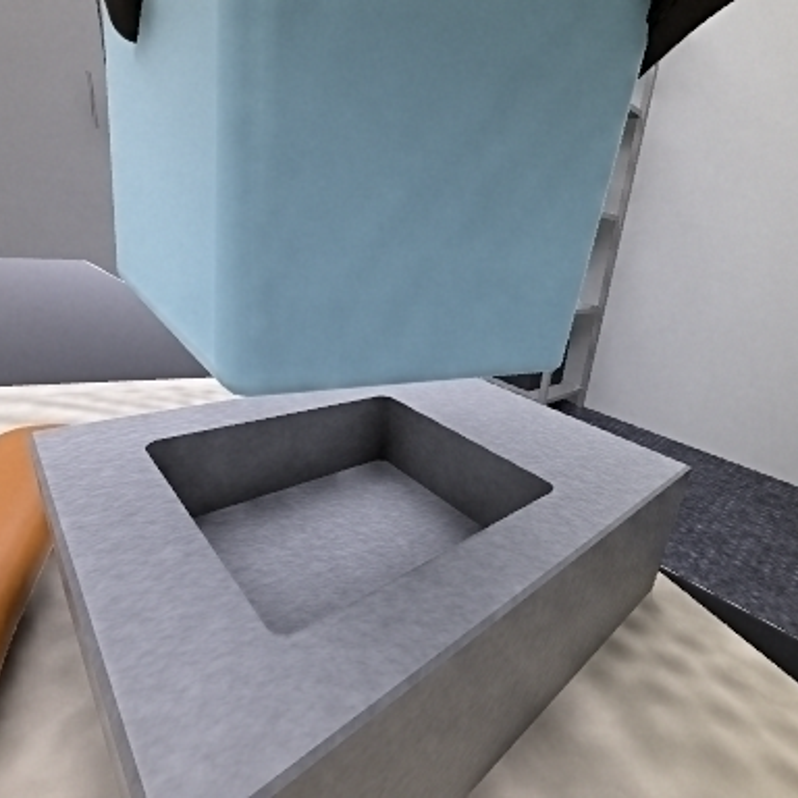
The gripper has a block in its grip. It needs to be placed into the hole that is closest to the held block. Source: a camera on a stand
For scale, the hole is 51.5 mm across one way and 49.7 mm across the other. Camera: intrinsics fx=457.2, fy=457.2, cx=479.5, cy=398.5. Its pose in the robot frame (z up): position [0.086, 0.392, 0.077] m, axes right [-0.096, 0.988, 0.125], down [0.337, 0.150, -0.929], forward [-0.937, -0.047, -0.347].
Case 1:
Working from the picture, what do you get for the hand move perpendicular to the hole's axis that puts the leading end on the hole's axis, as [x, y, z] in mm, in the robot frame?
[-3.0, 1.3, 0.0]

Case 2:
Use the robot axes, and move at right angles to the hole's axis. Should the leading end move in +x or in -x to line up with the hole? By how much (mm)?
-x, 3.0 mm

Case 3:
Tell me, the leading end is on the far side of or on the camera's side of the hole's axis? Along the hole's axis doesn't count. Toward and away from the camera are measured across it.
Camera's side

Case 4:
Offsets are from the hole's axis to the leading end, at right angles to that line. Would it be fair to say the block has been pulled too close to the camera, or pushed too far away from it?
pulled

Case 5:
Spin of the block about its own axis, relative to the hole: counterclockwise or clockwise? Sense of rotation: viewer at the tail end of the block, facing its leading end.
Clockwise

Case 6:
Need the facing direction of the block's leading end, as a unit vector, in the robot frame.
[0.03, -0.07, -1.00]

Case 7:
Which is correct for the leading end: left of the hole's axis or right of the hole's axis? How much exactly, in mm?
Left, 2.2 mm

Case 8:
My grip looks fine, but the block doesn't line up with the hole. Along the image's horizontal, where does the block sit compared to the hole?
To the left of it.

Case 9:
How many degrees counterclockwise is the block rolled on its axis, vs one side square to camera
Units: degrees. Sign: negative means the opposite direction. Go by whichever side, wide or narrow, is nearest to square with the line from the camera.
30

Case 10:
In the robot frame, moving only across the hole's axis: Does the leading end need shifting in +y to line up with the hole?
Yes

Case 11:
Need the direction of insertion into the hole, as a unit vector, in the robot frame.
[0.00, 0.00, -1.00]

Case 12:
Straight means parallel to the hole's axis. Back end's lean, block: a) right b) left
a

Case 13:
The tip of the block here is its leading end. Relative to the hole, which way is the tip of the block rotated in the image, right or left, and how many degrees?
Left, 4 degrees
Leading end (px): (343, 328)
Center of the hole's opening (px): (354, 465)
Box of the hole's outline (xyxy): [140, 394, 559, 643]
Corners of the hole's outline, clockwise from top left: (140, 443), (386, 394), (559, 487), (277, 643)
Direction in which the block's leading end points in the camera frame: [-0.20, 0.93, 0.32]
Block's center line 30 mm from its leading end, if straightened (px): (349, 92)
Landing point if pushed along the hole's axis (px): (340, 473)
